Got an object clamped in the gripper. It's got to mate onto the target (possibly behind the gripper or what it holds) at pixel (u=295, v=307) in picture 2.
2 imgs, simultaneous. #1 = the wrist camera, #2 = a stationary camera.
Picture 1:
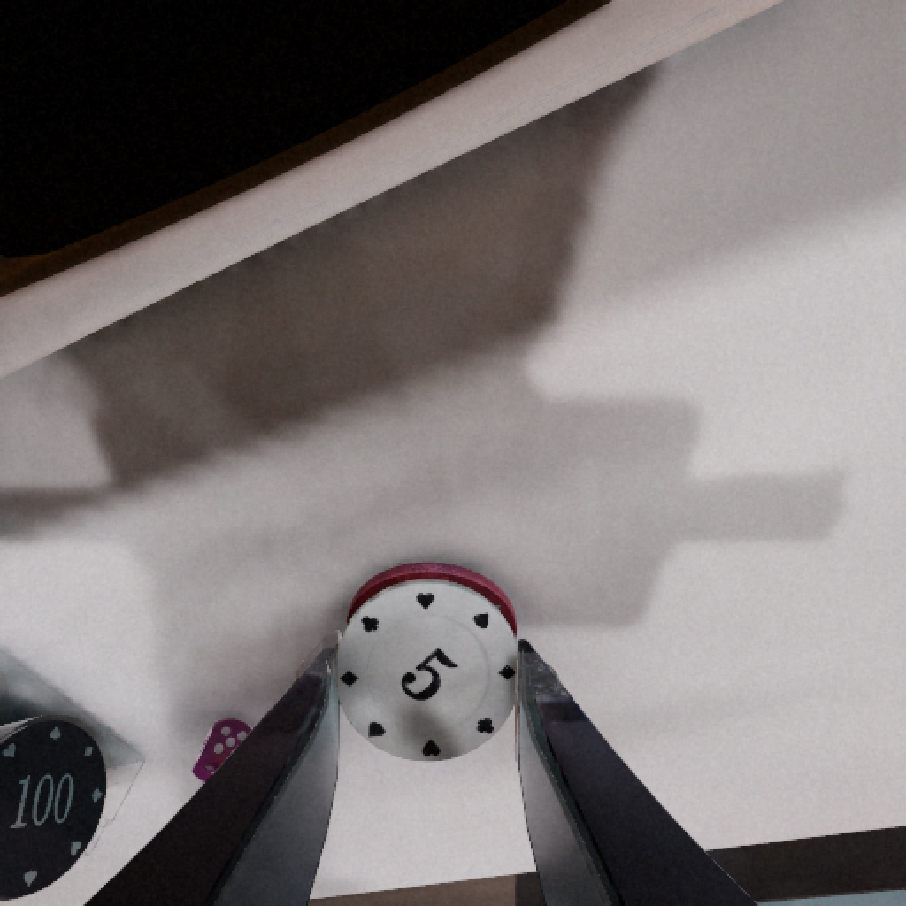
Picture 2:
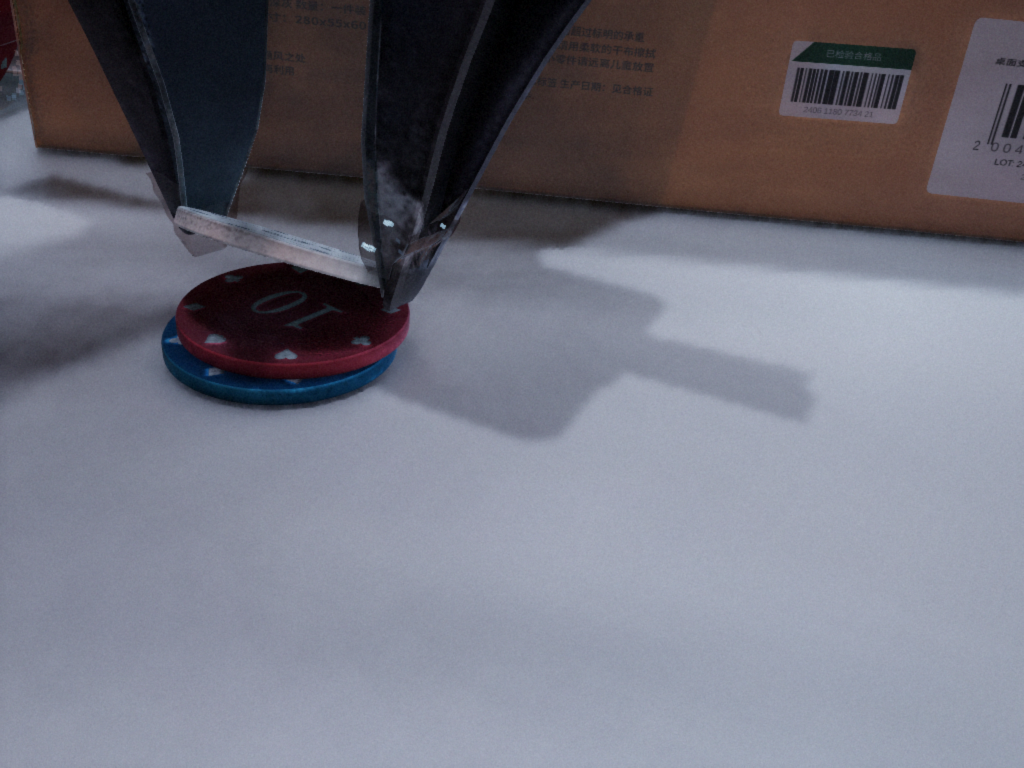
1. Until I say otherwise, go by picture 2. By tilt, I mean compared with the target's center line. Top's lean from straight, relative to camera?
20° away from the camera.
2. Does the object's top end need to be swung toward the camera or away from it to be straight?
The top end needs to be swung toward the camera.
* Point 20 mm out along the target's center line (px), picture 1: (425, 719)
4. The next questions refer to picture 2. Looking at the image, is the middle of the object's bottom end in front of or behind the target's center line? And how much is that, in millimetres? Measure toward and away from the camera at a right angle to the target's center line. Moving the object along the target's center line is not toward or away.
0 mm
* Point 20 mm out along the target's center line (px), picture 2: (290, 195)
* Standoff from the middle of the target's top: 9 mm
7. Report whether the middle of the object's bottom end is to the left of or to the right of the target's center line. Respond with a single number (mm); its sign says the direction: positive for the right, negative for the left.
0
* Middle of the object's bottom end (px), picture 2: (293, 258)
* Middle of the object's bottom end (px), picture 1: (428, 666)
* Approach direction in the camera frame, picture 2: [-0.07, 0.86, 0.51]
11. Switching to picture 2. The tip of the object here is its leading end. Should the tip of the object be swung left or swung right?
It should be swung right.
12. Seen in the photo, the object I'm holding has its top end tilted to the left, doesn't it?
No
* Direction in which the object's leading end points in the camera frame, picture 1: [-0.01, -0.09, 1.00]
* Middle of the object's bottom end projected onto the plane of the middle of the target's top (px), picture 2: (295, 306)
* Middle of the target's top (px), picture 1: (431, 632)
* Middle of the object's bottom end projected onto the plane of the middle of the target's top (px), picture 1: (430, 631)
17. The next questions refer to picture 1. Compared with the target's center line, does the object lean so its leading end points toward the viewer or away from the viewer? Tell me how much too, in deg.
27° away
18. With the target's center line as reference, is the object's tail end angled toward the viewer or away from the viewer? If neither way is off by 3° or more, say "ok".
Toward
